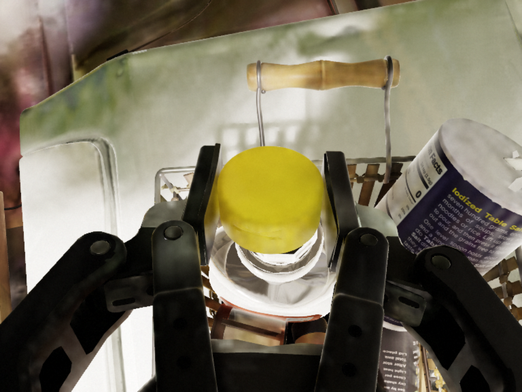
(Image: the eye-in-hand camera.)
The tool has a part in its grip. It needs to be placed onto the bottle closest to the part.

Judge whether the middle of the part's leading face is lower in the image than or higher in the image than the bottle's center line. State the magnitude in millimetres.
0.2 mm higher

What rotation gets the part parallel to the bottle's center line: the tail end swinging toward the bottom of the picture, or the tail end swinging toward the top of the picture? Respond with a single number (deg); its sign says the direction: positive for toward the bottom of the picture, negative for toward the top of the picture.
25

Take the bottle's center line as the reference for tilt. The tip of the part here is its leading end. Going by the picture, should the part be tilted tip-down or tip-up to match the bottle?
tip-up

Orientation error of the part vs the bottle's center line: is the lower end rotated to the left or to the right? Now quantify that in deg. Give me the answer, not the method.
0 deg

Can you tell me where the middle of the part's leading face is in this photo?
[269, 212]

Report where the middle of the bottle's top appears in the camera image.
[280, 220]

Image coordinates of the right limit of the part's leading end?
[320, 213]

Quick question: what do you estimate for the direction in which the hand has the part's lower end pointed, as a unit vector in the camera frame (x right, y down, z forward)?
[0.00, 0.66, 0.76]

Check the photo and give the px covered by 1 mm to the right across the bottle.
2.7

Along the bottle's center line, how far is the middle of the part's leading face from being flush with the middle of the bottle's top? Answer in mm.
Unclear when looking along the axis: about 0 to 17 mm. A look from the side would help.

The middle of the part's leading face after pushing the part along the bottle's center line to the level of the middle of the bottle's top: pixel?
[269, 220]

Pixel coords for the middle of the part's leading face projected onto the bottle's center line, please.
[281, 213]

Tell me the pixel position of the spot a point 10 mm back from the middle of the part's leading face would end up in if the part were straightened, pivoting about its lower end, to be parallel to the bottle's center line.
[270, 205]
